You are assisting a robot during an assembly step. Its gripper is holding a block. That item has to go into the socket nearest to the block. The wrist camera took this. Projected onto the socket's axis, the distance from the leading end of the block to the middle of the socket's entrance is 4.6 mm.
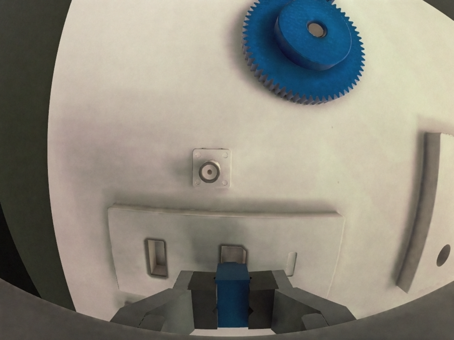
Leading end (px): [232, 278]
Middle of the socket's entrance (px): [233, 265]
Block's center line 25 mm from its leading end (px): [233, 304]
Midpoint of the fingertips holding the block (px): [232, 284]
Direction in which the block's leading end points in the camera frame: [0.01, 0.07, 1.00]
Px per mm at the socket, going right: 2.1
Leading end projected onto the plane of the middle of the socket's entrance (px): [232, 272]

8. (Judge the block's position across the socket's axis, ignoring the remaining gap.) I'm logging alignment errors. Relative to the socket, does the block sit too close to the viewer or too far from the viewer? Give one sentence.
It sits too far from the viewer.

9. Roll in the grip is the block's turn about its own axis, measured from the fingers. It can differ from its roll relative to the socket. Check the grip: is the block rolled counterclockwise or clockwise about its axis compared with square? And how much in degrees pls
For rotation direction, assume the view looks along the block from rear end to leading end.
Counterclockwise, 1°

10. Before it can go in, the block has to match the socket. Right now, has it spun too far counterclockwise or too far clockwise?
counterclockwise

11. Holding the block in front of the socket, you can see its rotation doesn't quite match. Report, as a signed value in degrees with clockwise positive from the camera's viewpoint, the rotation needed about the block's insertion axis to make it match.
+3 degrees

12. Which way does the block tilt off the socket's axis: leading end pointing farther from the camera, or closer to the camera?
Farther
